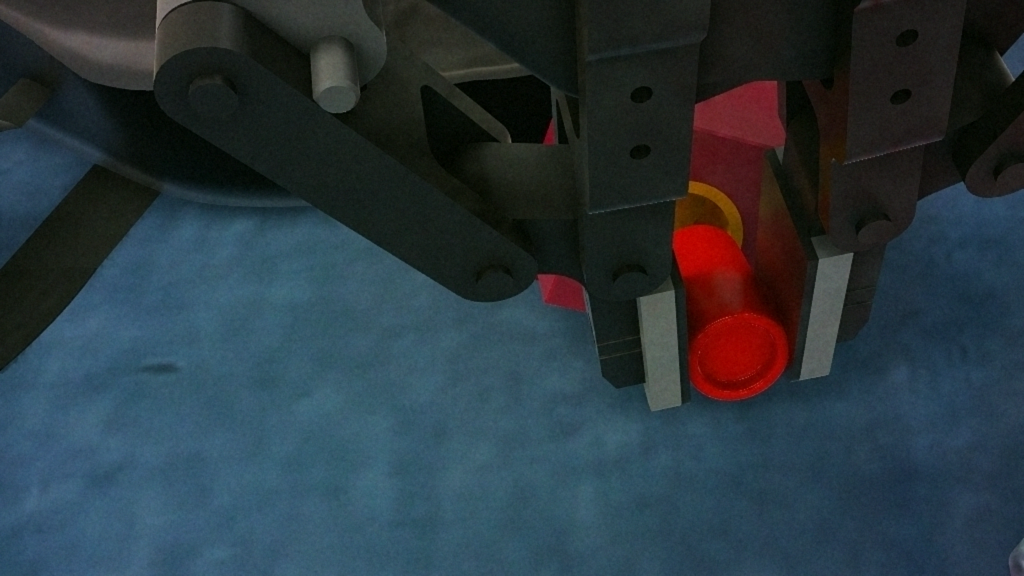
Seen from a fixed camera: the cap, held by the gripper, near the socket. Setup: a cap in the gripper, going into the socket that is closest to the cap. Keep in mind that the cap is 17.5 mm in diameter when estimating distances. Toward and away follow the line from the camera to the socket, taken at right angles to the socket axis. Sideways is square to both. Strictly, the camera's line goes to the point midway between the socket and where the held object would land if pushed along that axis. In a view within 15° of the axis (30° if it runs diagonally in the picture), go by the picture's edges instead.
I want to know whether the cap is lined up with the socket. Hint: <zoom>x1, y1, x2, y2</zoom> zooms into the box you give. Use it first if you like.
<zoom>530, 150, 800, 420</zoom>
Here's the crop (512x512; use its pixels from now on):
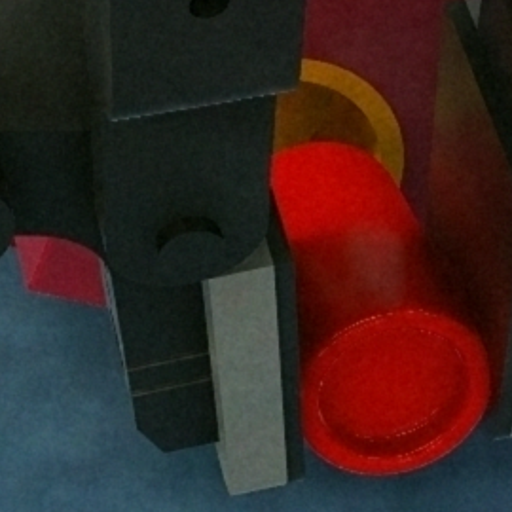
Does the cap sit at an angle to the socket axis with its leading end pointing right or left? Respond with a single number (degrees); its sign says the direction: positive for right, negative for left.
0
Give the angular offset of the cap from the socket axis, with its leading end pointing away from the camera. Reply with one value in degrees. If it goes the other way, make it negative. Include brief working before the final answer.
Leading end at (312, 218)
30 mm back along its center line: (391, 390)
If it were straight, that would be at (397, 399)
The difference has a component of 10.7 px toward the camera
At about 8.88 px/mm, that's 10.7 / 8.88 = 1.2 mm
Its tail end leans asin(1.2 / 30) = 2° that way, so its leading end points away from the camera
Final answer: +2
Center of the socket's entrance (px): (272, 177)
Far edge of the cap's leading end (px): (342, 284)
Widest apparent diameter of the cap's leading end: 179 px
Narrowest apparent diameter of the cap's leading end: 147 px
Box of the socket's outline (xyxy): [163, 80, 380, 270]
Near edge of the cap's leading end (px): (280, 149)
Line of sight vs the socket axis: 34 degrees
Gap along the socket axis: 9.0 mm
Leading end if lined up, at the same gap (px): (293, 224)
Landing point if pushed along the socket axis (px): (290, 171)
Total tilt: 2 degrees
